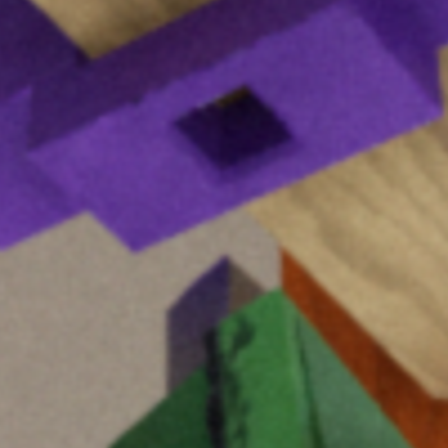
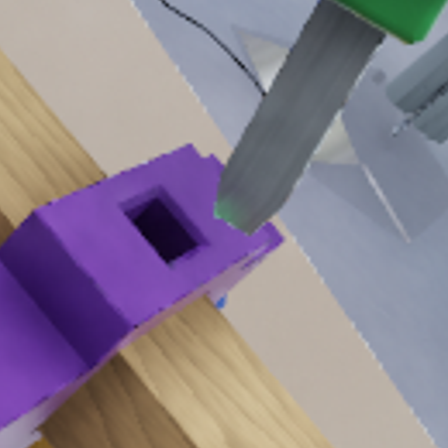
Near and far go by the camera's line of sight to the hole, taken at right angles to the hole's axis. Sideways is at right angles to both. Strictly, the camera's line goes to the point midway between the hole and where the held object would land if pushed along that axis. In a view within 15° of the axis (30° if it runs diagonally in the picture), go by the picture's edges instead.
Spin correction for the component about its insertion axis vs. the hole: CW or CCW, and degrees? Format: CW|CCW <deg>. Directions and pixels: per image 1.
CW 11
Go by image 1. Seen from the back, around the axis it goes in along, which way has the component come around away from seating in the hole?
Counterclockwise
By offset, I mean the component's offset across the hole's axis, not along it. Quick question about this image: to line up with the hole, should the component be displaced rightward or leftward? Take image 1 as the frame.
It should be displaced rightward.
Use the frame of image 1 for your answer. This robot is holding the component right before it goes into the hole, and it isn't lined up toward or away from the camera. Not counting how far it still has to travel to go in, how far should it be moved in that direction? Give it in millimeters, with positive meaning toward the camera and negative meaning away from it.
+8.3 mm
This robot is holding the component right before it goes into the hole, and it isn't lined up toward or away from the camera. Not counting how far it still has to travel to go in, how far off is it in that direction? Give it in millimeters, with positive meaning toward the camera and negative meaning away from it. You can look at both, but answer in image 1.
-8.3 mm
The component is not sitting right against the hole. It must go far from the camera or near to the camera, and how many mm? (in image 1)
Near to the camera, by 8.3 mm.
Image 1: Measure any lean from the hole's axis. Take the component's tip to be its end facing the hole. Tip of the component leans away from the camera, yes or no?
Yes
